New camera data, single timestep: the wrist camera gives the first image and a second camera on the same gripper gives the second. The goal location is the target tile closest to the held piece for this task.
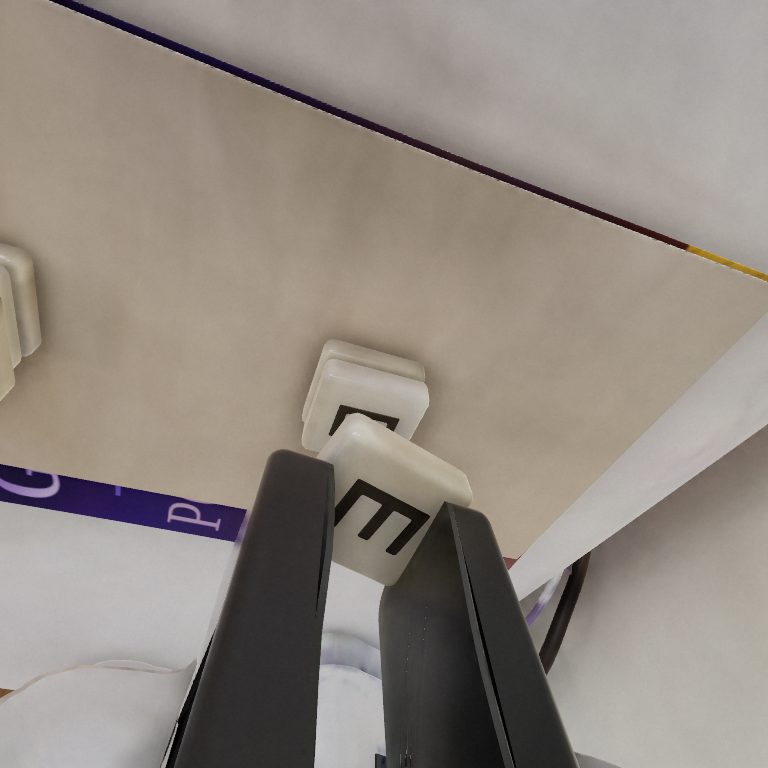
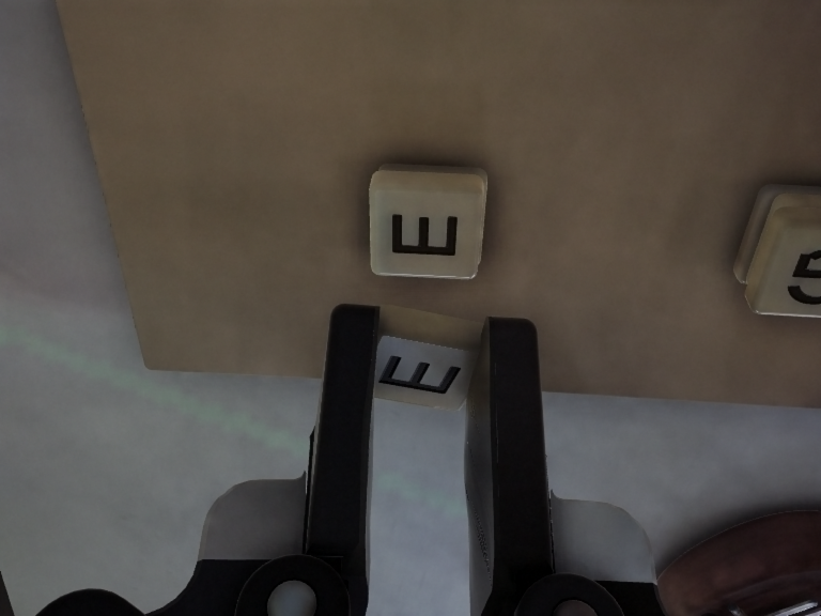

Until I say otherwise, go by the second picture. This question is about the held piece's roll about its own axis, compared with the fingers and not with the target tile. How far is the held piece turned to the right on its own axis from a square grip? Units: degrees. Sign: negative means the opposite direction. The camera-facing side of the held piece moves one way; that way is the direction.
12
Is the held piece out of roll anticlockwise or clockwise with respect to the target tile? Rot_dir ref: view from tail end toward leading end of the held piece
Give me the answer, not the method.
Clockwise
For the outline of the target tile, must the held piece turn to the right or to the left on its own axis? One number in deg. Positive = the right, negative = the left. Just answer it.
-16
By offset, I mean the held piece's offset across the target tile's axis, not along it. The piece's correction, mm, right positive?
-1.2 mm
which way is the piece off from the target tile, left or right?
right
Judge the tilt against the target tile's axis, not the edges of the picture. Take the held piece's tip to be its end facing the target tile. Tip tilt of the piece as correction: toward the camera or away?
As correction, the tip should be tilted 14° away from the camera.
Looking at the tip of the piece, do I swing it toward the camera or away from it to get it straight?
Away
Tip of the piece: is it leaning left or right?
Left.
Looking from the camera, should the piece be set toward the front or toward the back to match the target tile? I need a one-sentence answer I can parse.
It should be set toward the front.
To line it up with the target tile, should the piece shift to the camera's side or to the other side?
the camera's side
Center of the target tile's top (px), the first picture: (363, 426)
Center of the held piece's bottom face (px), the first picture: (372, 493)
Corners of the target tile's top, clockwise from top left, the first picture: (325, 373), (433, 401), (394, 471), (298, 450)
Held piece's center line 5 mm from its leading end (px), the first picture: (374, 518)
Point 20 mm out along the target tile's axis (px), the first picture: (361, 522)
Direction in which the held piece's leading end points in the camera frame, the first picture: [-0.06, -0.43, 0.90]
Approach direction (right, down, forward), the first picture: [-0.02, -0.63, 0.77]
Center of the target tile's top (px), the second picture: (424, 235)
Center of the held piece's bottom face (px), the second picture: (422, 348)
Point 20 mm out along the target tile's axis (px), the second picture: (418, 307)
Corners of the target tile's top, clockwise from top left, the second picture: (367, 183), (485, 188), (477, 283), (369, 277)
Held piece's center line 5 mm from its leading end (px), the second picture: (421, 374)
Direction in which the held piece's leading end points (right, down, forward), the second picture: [0.03, -0.79, 0.61]
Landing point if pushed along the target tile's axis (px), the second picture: (428, 272)
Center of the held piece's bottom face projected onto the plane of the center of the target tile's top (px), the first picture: (372, 394)
